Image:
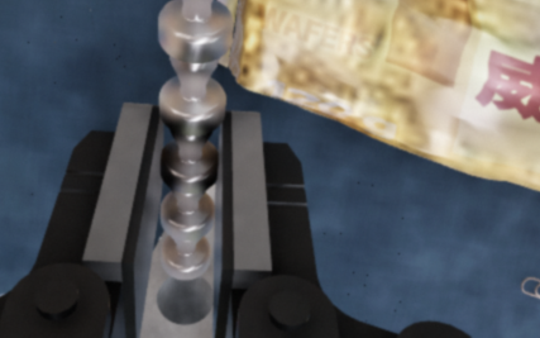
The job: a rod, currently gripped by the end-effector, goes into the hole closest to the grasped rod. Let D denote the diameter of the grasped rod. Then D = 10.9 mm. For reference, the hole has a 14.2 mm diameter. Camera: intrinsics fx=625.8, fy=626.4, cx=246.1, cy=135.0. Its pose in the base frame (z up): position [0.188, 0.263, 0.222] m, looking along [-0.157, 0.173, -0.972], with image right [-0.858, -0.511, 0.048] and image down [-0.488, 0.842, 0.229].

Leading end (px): (185, 259)
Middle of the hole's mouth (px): (185, 298)
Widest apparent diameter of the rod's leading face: 49 px
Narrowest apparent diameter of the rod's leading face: 43 px
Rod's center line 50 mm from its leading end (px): (192, 102)
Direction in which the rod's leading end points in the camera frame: [-0.10, 0.67, 0.74]
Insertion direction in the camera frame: [-0.08, 0.67, 0.74]
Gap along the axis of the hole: 20.9 mm
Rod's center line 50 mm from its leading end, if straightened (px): (189, 100)
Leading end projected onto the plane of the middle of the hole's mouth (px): (184, 303)
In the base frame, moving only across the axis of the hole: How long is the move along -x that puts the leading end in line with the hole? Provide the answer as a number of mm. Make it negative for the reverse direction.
-0.3
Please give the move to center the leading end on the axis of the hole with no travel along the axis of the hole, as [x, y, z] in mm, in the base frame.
[0.3, -0.9, -1.3]
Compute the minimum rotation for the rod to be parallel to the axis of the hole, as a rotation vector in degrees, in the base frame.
[0, 0, 1]
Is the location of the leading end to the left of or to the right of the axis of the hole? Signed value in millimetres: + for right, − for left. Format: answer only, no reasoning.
-0.2
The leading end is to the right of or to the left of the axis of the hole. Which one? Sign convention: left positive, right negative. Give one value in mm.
0.2
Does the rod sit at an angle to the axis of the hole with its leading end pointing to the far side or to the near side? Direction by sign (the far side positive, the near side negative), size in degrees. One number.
0
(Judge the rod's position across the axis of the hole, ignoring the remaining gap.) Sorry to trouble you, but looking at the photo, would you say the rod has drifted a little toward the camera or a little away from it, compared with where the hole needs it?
toward
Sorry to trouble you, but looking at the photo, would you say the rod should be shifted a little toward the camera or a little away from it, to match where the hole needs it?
away
